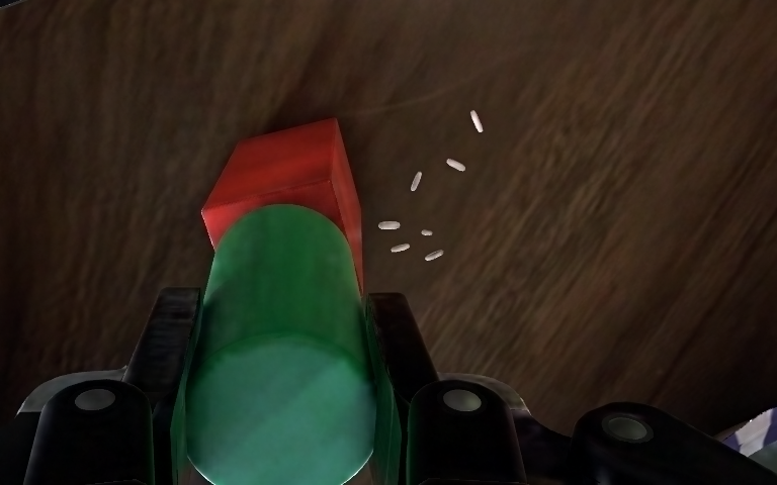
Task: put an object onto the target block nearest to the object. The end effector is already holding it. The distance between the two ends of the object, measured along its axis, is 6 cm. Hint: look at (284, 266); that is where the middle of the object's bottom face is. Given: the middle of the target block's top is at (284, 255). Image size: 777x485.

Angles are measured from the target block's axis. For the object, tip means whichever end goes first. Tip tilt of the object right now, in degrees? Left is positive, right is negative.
+4°
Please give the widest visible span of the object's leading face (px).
139 px
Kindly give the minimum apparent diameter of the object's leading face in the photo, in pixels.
124 px
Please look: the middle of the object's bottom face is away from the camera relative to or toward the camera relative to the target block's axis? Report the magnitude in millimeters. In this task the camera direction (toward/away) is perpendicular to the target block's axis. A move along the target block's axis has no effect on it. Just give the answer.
0.0 mm
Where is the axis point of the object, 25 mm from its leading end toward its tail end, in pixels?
(283, 320)
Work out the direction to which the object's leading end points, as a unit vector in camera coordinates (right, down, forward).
[-0.12, -0.36, 0.93]
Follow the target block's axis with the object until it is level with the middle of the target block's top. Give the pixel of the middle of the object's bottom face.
(286, 256)
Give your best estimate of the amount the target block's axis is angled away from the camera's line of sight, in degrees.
23°
